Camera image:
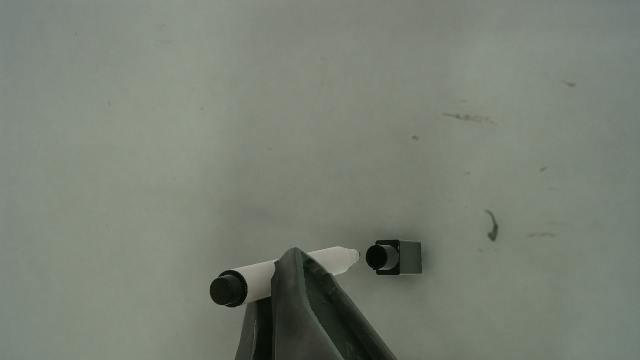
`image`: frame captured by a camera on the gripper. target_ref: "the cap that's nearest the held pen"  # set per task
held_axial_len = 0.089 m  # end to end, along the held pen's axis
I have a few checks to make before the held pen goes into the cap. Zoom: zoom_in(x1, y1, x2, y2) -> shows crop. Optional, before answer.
zoom_in(300, 200, 400, 300)
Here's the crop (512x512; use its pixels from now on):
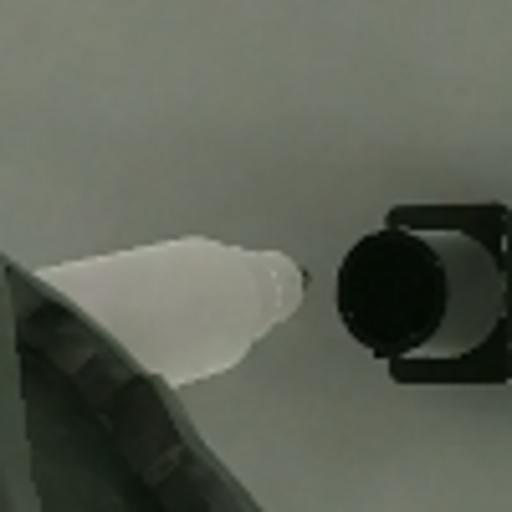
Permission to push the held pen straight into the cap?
No. Swing the held pen's rear end 6 degrees toward the top of the picture and 5 degrees to the far side, pivoting on its leading end. Move the held pen 0.30 cm to the near side. Then slide it straight in.
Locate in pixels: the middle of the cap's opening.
(390, 291)
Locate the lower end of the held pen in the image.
(299, 278)
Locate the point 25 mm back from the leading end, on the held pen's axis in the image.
(156, 316)
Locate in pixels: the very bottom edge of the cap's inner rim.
(389, 343)
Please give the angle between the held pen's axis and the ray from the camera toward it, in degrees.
23 degrees
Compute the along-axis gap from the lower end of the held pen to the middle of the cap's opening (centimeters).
0.88 cm
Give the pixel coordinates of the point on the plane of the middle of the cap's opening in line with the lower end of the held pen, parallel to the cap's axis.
(353, 280)
